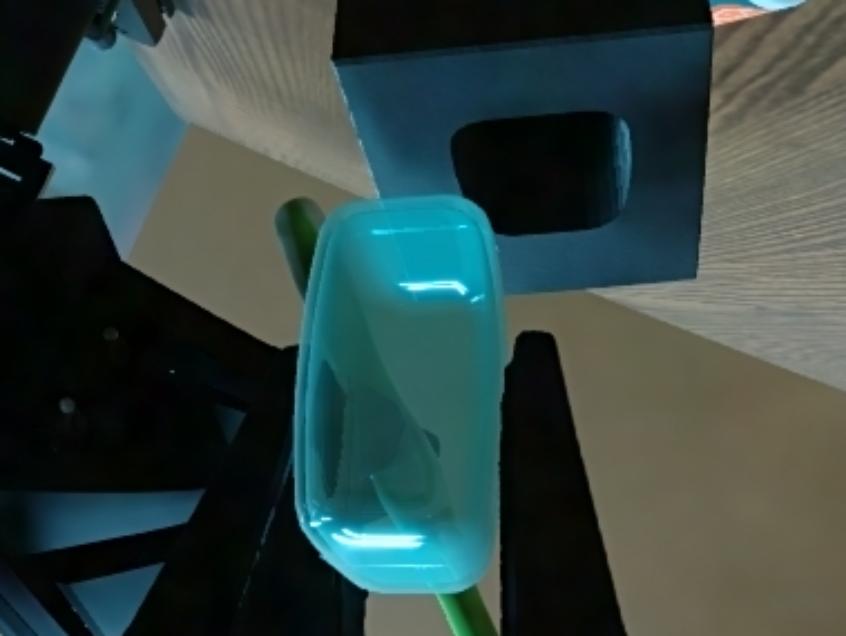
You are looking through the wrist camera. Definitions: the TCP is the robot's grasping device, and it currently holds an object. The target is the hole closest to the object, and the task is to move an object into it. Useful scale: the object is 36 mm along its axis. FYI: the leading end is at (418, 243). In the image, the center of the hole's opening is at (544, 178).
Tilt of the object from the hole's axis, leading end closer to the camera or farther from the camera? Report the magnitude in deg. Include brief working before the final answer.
If it were straight, the object would be seen about 58° from end-on
It's seen about 57° from end-on
Its back end leans 58 - 57 = 1° closer to the camera, so its leading end points farther from the camera
Answer: farther, 1 degree
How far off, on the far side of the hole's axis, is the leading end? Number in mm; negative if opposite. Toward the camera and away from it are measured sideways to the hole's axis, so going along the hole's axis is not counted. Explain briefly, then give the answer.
Leading end at (418, 243), hole at (544, 178)
Gap along the axis ≈ 11.0 mm
Pushed straight in, it lands at (421, 160)
Its miss has a component of 20.9 px closer to the camera
Scale that way ≈ 5.18 px/mm
Offset = 20.9 / 5.18 = 4.0 mm
Answer: -4.0
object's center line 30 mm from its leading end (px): (405, 512)
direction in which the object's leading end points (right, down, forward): [0.05, -0.72, 0.69]
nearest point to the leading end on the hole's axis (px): (549, 261)
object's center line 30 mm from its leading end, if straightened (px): (410, 515)
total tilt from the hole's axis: 1 degree
